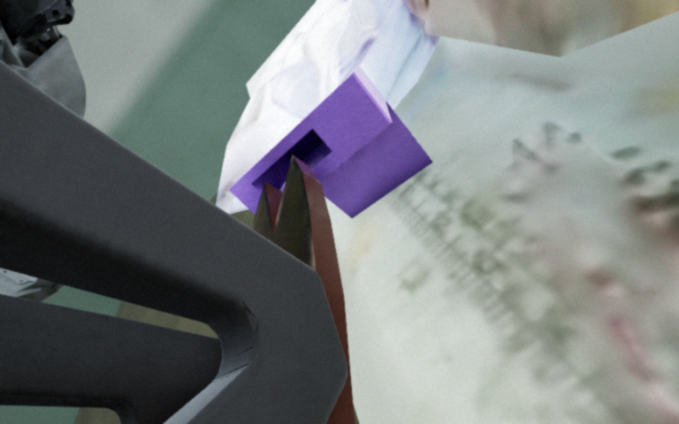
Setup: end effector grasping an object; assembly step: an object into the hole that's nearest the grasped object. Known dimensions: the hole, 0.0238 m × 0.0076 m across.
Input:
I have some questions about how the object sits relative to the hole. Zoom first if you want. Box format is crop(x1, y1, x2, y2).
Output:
crop(190, 70, 360, 240)
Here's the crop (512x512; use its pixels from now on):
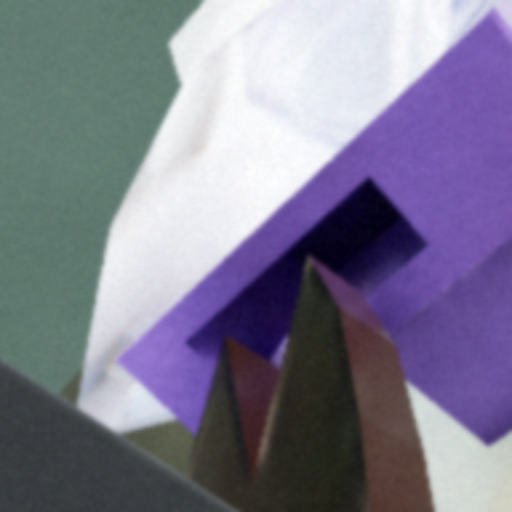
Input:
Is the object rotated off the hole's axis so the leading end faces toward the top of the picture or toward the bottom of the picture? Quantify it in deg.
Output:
up, 19.2°
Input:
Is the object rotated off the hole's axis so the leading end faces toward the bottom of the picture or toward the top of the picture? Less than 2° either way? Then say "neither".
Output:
up
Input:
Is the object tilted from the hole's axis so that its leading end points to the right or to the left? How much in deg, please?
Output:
left, 10.7°
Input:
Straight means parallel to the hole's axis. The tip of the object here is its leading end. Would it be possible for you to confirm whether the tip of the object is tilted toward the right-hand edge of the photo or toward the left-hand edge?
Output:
It is tilted toward the left-hand edge.
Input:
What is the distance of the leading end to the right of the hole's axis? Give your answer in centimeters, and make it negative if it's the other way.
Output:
0.0
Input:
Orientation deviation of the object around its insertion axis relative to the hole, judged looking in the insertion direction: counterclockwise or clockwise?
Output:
counterclockwise
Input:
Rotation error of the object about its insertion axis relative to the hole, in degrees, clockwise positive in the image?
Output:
-2.5
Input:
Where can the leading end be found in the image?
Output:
x=293, y=311
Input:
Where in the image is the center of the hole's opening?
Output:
x=301, y=295
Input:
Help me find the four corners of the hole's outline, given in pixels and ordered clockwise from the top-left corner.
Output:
x=184, y=342, x=368, y=176, x=428, y=244, x=243, y=399
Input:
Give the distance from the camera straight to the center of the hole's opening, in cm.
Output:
8.2 cm
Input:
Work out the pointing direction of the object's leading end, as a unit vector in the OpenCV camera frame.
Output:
[-0.10, -0.73, 0.68]
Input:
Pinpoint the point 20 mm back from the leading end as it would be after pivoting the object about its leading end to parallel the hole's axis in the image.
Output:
x=218, y=415
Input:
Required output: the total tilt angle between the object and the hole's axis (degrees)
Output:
22.1°
